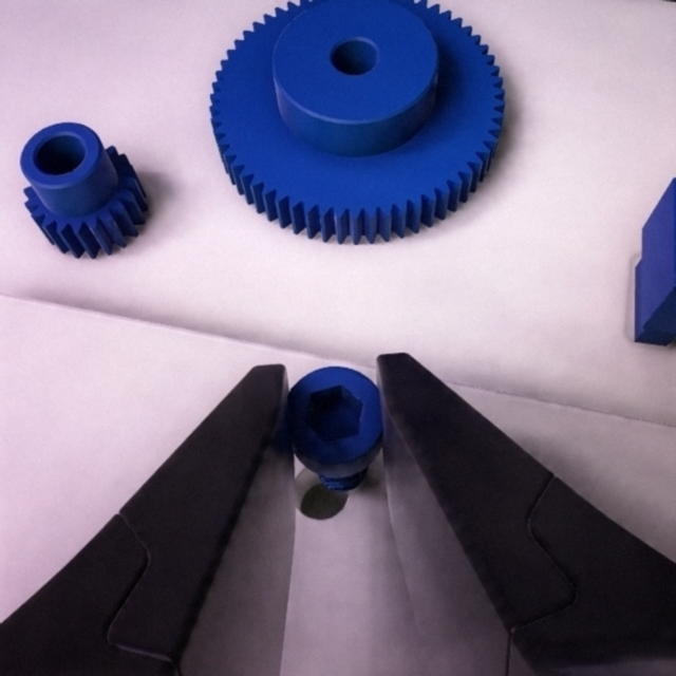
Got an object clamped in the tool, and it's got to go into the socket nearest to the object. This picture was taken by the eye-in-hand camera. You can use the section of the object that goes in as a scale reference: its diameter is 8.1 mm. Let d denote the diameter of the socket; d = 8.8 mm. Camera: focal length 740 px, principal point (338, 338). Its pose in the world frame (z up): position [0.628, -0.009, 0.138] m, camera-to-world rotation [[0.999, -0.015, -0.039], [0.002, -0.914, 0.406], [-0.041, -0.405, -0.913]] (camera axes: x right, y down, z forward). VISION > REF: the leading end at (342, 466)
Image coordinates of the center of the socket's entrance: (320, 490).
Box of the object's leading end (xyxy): [316, 441, 367, 491]
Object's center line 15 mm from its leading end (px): (338, 441)
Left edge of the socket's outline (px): (292, 491)
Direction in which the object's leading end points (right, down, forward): [0.04, 0.39, 0.92]
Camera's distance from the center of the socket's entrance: 12.1 cm

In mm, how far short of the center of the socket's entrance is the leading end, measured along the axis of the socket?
Unclear from nearly end-on: probably 0 to 10 mm. A look from the side would settle it.
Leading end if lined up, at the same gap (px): (319, 486)
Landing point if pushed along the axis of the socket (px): (342, 471)

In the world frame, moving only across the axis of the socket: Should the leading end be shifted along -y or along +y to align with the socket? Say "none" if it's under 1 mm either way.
-y

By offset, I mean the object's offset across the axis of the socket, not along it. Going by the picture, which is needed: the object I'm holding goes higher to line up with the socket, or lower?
lower

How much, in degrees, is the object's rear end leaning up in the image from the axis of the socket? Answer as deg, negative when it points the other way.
-1

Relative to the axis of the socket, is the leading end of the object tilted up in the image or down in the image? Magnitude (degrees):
1° up

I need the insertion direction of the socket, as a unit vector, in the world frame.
[0.00, 0.00, -1.00]

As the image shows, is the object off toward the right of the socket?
Yes

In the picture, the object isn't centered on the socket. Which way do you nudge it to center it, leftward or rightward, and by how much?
Leftward, 3.5 mm

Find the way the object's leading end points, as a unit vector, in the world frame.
[0.00, 0.02, -1.00]
